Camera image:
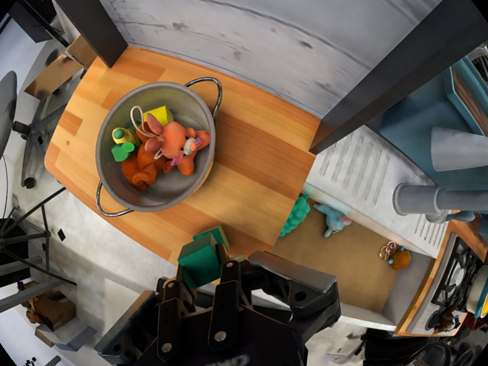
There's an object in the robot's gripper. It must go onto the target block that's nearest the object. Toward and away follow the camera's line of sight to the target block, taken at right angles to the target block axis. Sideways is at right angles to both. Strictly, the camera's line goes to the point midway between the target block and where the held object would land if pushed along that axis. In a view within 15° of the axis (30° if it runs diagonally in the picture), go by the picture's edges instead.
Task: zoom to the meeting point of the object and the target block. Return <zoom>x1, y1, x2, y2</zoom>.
<zoom>170, 200, 270, 300</zoom>
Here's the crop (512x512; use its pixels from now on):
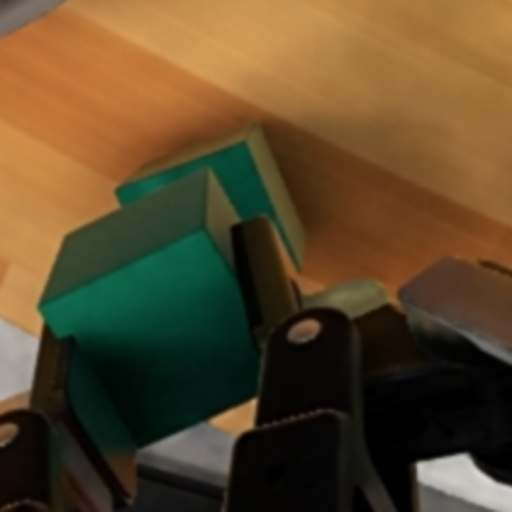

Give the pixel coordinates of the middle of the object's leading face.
(176, 268)

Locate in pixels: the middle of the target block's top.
(206, 232)

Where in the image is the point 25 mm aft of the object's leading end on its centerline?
(169, 333)

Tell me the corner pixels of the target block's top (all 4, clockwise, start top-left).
(112, 189), (246, 141), (300, 273), (168, 318)

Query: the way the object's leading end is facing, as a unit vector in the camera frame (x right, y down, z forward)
[-0.14, -0.08, 0.99]

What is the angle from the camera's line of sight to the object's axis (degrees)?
25 deg

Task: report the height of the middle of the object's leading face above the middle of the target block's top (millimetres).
27.1 mm

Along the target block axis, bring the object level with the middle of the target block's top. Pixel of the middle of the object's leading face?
(198, 230)

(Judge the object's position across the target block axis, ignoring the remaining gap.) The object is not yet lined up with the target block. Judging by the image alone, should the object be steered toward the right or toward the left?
Toward the right

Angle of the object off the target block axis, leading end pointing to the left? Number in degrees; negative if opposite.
10

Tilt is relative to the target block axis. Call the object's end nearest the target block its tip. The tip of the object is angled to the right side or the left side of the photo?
It is angled to the left side.

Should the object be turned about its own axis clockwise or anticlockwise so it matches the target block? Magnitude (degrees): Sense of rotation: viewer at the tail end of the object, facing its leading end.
Clockwise, 6 deg

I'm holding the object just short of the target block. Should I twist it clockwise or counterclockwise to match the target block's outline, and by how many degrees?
Clockwise, 6 degrees.

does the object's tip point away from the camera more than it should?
no

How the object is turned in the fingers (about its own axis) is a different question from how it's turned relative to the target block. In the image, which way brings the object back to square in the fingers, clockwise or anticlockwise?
clockwise
